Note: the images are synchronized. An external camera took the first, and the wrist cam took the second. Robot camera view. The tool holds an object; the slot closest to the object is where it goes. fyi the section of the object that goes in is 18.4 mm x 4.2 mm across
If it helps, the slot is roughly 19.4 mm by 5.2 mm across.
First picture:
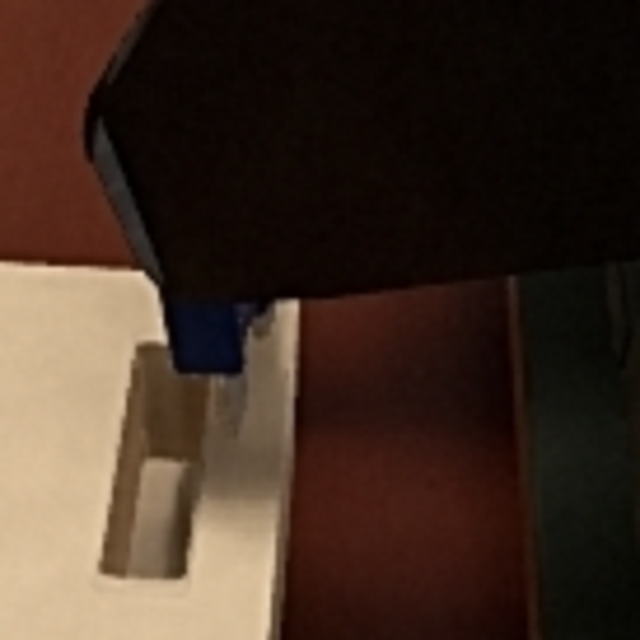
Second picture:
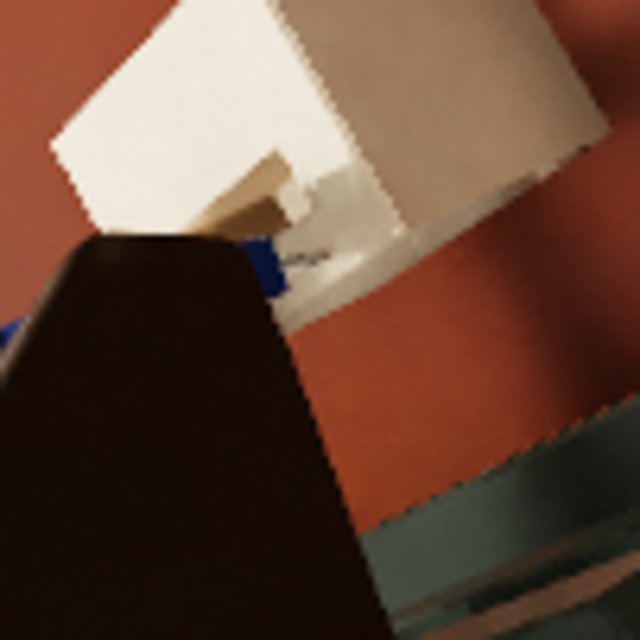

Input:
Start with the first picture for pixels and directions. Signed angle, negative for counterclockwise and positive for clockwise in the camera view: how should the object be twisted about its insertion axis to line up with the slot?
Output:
-6.9°

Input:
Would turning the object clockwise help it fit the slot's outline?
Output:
No.

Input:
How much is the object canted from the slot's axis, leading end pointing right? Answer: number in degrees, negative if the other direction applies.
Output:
6.3

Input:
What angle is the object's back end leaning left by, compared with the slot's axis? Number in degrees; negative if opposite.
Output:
6.3

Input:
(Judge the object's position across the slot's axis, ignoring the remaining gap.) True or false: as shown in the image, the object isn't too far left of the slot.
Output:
True

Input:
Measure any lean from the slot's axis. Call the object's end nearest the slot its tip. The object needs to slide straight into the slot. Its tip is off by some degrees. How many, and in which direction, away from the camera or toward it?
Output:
7.2 degrees, toward the camera.

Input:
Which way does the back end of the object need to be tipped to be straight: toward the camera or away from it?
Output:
The back end needs to be tipped toward the camera.

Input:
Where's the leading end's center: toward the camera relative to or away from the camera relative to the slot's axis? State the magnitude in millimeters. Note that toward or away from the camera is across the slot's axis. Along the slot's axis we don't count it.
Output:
Away, 4.6 mm

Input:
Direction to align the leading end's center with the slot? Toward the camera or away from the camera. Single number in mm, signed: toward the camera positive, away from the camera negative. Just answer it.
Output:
4.6
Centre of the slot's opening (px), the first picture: [159, 454]
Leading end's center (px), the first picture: [252, 373]
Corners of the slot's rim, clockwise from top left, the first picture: [136, 341], [214, 346], [185, 581], [97, 575]
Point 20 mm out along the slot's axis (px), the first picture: [145, 206]
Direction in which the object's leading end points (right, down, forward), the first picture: [0.12, 0.71, 0.69]
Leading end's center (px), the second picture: [280, 275]
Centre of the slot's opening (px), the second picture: [234, 226]
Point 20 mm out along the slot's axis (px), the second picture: [22, 324]
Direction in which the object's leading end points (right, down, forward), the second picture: [0.78, -0.21, 0.59]
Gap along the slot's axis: 2.2 mm
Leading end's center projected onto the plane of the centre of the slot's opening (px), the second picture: [303, 264]
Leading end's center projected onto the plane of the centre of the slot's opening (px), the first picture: [251, 397]
